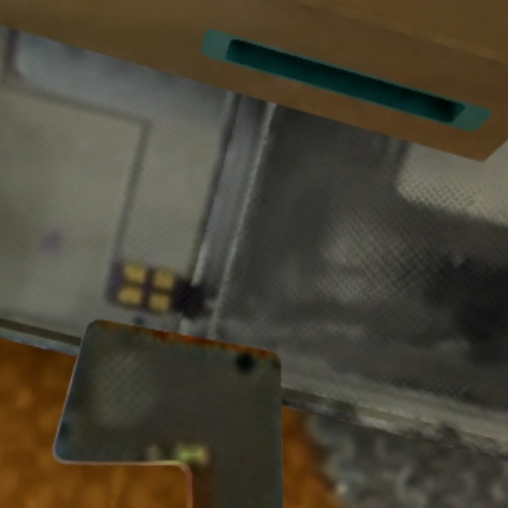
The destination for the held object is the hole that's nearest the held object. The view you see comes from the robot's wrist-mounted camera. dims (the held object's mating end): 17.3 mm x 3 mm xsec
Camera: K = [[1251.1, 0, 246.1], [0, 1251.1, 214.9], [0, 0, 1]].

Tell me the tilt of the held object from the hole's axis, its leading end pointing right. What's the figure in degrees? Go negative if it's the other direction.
-12
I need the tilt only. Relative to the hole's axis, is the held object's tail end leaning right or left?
right
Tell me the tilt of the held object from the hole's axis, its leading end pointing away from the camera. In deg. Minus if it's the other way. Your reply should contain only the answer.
2
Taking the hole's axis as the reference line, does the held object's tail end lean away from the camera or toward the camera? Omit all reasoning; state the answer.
toward
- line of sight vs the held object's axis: 77°
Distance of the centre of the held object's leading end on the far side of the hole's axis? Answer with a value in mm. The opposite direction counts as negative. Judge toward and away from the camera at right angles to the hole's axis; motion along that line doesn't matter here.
4.7
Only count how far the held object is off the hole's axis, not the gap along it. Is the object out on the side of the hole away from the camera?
Yes
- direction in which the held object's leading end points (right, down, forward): [0.02, -0.95, 0.31]
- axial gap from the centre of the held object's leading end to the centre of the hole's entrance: 21.0 mm
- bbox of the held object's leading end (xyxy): [83, 317, 270, 337]
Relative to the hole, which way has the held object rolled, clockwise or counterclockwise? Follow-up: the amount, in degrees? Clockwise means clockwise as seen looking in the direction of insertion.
5° clockwise
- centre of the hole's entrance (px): (344, 82)
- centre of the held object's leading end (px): (177, 328)
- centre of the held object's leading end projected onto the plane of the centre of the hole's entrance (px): (243, 80)
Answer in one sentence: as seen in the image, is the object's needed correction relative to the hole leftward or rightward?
Its needed correction is rightward.
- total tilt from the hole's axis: 13°
